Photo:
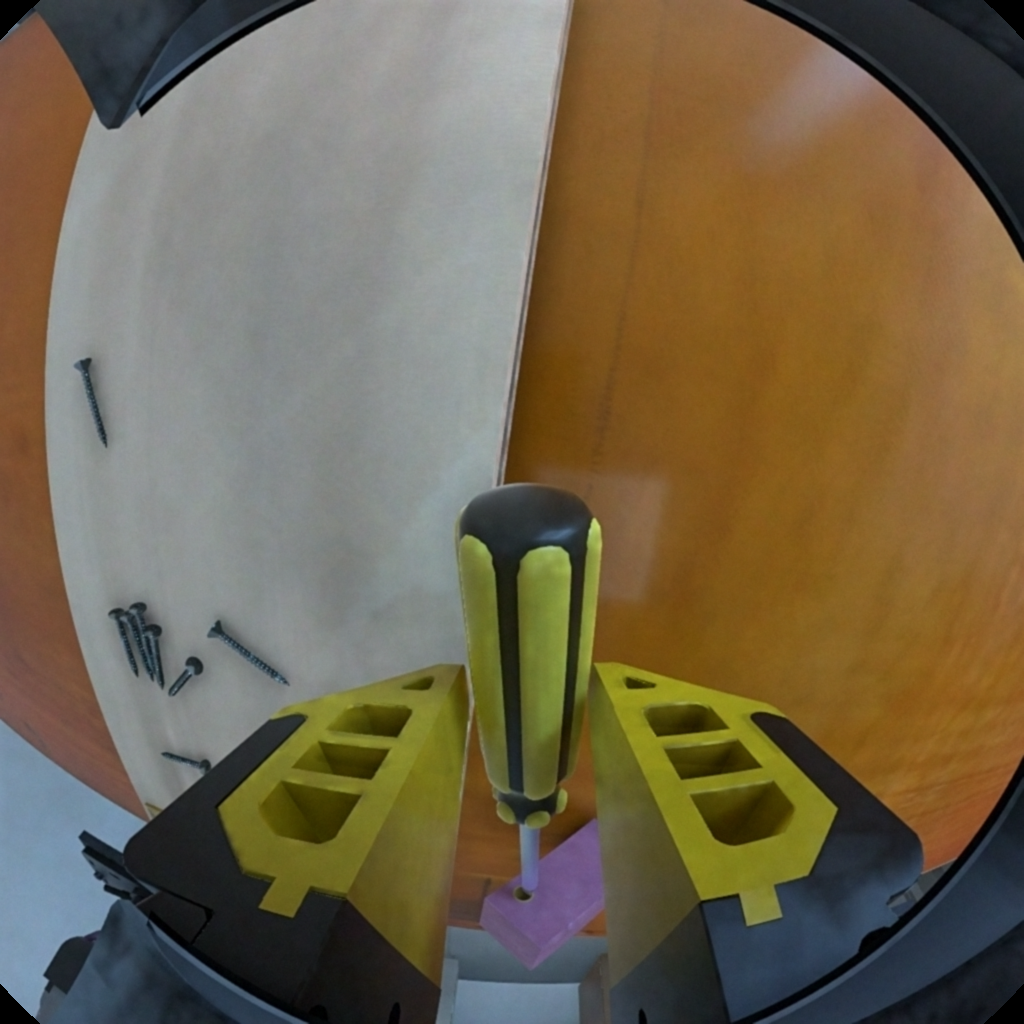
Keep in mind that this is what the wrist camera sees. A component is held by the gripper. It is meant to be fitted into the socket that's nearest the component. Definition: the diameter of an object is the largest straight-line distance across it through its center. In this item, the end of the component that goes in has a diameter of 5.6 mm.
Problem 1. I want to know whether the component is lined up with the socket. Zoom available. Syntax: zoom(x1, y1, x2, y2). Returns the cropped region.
zoom(480, 830, 580, 930)
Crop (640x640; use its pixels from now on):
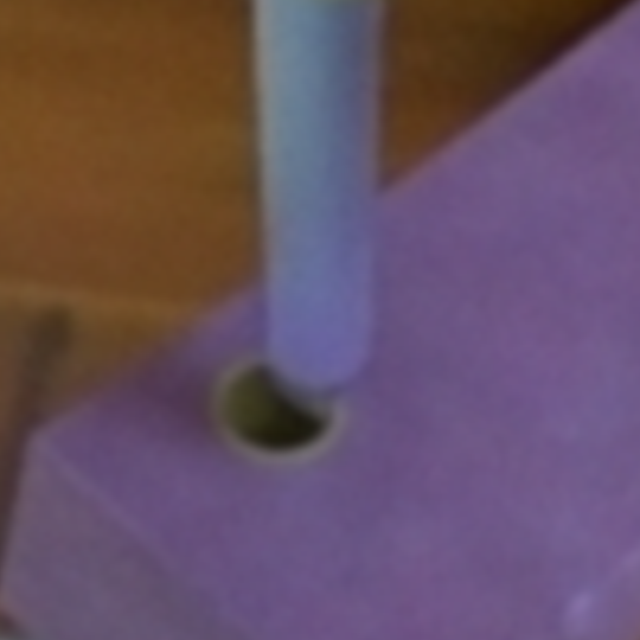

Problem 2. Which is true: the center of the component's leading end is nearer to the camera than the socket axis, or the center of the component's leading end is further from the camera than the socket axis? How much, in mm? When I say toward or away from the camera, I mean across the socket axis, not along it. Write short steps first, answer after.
Leading end at [318, 409], socket at [277, 408]
Gap along the axis ≈ 3.6 mm
Pushed straight in, it lands at [310, 434]
Its miss has a component of 17.6 px nearer to the camera
Scale that way ≈ 12.93 px/mm
Offset = 17.6 / 12.93 = 1.4 mm
Answer: Nearer, 1.4 mm

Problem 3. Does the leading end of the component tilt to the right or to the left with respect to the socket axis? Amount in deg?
Right, 5°

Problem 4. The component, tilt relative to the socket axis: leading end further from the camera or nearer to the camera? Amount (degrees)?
Further, 13°

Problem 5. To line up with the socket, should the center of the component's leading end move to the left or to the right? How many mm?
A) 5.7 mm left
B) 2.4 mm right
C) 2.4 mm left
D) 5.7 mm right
C
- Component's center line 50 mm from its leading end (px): [319, 111]
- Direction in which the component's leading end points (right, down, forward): [0.03, 0.89, 0.45]
